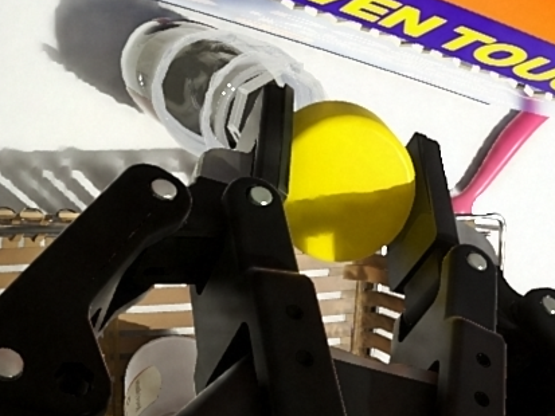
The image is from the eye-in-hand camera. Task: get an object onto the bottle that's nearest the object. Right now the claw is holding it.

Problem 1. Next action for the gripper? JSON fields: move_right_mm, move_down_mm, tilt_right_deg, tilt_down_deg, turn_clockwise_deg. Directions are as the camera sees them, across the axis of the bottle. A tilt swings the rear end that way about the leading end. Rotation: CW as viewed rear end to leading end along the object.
{"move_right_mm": -5.2, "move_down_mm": -8.6, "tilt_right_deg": 3, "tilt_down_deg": -7, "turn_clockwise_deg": 0}
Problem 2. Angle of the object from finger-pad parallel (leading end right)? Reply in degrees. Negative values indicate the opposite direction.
0.6
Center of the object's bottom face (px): [332, 171]
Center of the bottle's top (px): [286, 123]
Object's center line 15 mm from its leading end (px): [344, 190]
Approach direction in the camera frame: [-0.17, -0.18, 0.97]
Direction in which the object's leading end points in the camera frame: [-0.11, -0.30, 0.95]
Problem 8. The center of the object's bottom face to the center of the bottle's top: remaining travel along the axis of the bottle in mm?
Can't tell exactly when looking along the axis: about 19 to 43 mm. A side view would help.
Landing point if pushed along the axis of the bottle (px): [304, 153]
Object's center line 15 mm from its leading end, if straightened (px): [348, 182]
